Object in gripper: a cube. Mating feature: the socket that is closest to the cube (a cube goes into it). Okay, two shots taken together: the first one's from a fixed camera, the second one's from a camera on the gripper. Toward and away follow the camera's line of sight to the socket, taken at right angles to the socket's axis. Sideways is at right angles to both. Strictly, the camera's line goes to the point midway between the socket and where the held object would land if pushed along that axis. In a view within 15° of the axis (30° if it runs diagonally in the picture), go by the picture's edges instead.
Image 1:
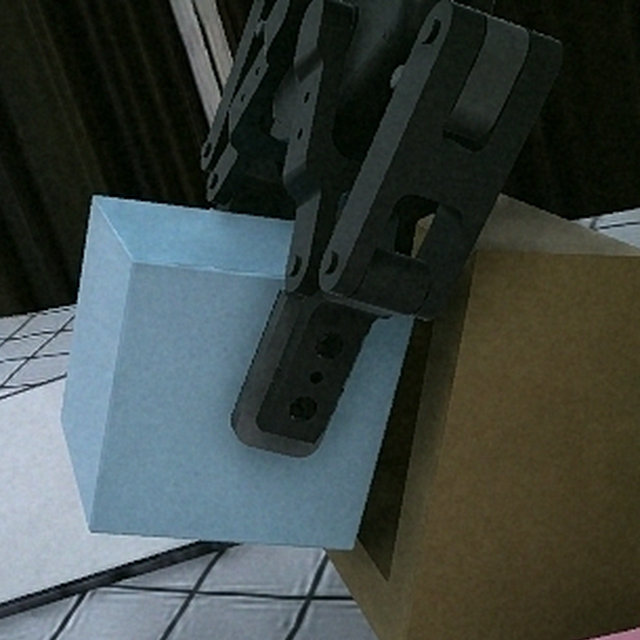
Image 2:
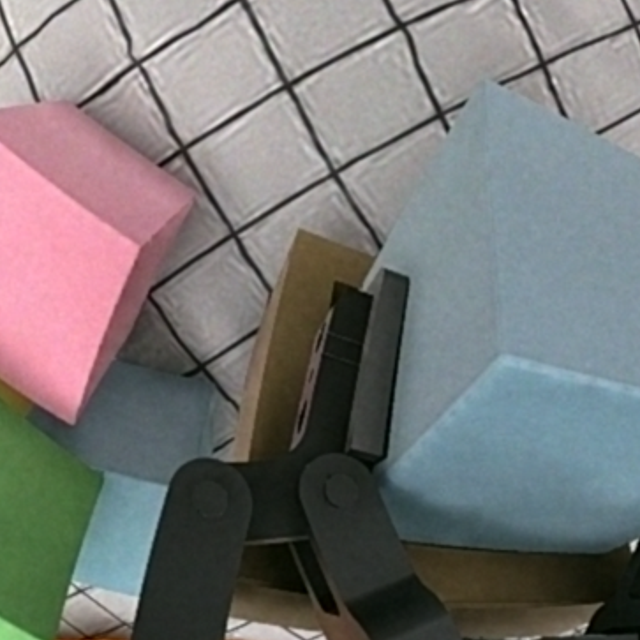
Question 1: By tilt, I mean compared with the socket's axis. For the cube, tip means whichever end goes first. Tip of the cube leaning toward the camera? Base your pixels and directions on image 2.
No

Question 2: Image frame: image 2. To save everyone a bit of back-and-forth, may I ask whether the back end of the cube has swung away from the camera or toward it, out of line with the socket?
Toward

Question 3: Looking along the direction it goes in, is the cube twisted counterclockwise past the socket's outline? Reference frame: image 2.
No.

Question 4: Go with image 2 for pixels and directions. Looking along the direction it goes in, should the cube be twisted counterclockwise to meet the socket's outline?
Yes.

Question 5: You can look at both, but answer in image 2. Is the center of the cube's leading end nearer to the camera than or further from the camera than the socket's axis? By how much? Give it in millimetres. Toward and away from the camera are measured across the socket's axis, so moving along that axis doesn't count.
Nearer, 1.1 mm

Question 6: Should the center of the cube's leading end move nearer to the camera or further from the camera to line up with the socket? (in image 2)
Further
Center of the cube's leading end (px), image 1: (341, 377)
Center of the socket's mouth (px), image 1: (361, 394)
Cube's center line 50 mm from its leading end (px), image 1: (167, 361)
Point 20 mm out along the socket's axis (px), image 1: (291, 392)
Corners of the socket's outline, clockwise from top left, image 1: (338, 229), (438, 297), (388, 584), (306, 463)
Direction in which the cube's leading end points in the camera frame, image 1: [0.98, 0.08, 0.19]
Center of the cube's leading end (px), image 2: (476, 422)
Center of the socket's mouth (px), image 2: (455, 418)
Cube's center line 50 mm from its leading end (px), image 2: (588, 310)
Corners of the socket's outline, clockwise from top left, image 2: (333, 279), (543, 347), (596, 554), (308, 528)
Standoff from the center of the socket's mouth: 5.5 mm
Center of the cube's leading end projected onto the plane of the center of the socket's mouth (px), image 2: (466, 432)
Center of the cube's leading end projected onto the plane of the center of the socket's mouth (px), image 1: (360, 377)
